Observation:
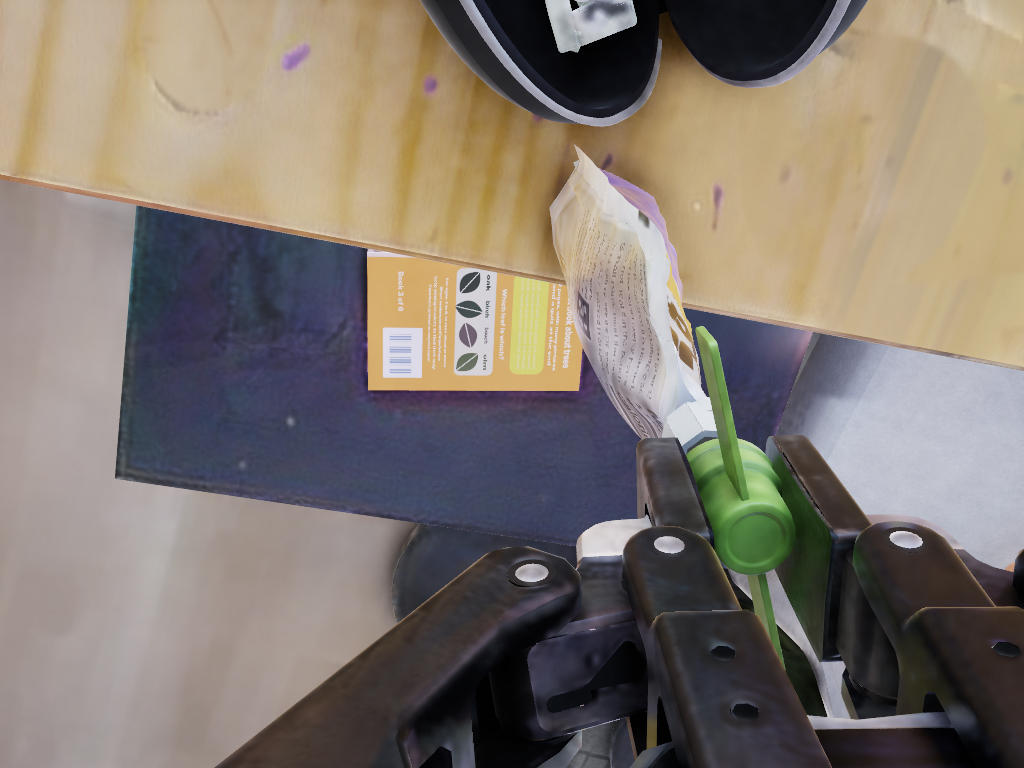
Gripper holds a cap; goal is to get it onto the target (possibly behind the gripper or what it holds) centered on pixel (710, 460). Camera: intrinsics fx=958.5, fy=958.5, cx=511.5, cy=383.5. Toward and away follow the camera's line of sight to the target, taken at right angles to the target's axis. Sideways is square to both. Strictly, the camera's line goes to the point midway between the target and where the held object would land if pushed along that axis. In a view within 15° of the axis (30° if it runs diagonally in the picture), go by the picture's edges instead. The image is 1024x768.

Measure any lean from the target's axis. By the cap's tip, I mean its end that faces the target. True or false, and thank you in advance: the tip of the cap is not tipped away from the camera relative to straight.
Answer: False
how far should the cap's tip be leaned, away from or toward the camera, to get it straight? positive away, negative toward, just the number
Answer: -3.6°
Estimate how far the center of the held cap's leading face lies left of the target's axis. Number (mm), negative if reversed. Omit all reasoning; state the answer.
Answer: 0.4
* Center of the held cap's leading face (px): x=721, y=484
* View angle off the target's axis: 32.2 deg
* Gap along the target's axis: 8.1 mm
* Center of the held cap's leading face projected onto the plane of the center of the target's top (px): x=708, y=462
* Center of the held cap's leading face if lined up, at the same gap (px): x=722, y=481
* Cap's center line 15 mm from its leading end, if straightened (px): x=748, y=530
